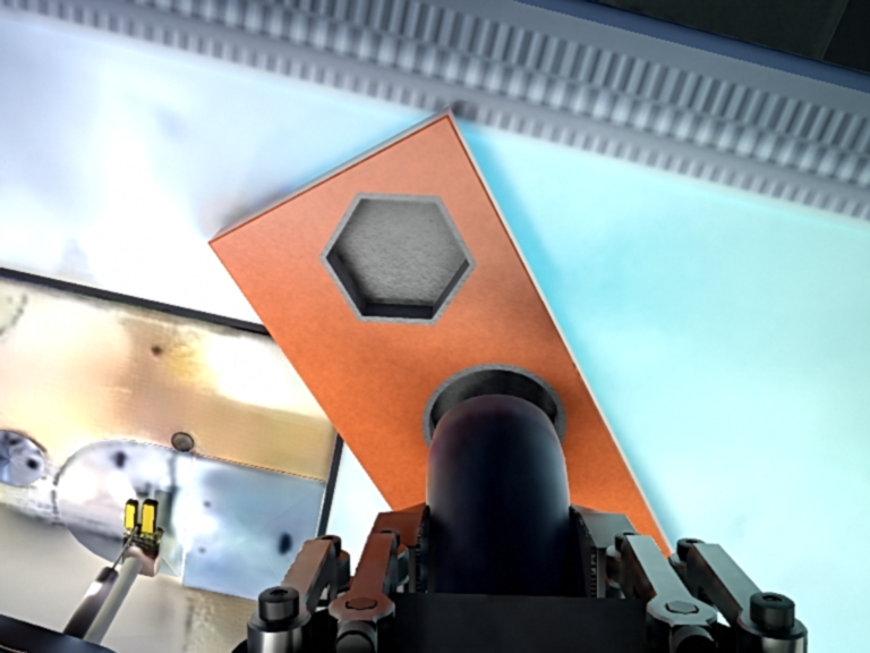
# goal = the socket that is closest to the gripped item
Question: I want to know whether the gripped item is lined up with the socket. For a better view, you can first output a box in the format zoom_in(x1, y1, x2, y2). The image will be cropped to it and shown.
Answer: zoom_in(330, 320, 650, 640)
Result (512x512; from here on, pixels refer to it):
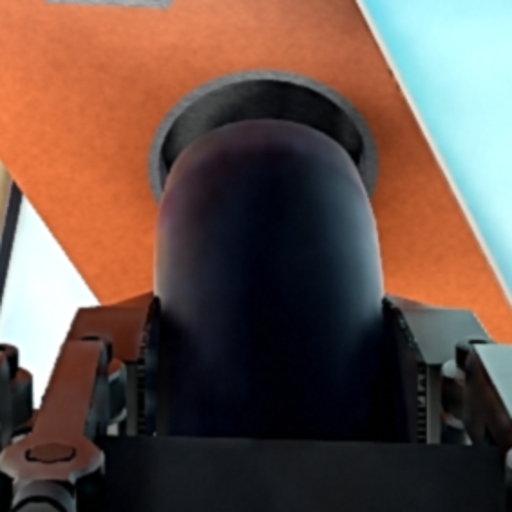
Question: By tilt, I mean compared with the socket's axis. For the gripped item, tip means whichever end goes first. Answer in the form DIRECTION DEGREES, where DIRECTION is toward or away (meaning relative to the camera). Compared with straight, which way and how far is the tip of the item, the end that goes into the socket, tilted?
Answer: toward 8.6
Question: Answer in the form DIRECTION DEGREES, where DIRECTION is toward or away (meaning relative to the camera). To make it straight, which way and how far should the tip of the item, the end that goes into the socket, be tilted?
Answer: away 8.6
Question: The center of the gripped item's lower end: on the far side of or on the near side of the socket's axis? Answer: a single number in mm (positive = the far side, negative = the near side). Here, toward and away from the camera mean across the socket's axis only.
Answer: +2.9
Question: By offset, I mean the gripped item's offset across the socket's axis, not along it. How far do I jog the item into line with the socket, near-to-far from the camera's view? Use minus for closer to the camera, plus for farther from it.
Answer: -2.9 mm
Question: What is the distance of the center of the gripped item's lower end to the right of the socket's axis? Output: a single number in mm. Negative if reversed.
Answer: -0.1
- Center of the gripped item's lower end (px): (262, 189)
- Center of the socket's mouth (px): (262, 170)
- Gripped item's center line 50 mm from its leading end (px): (272, 388)
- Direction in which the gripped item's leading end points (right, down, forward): [0.03, -0.57, 0.82]
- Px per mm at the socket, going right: 4.8
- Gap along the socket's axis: 2.6 mm
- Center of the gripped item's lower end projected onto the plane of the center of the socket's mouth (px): (262, 181)
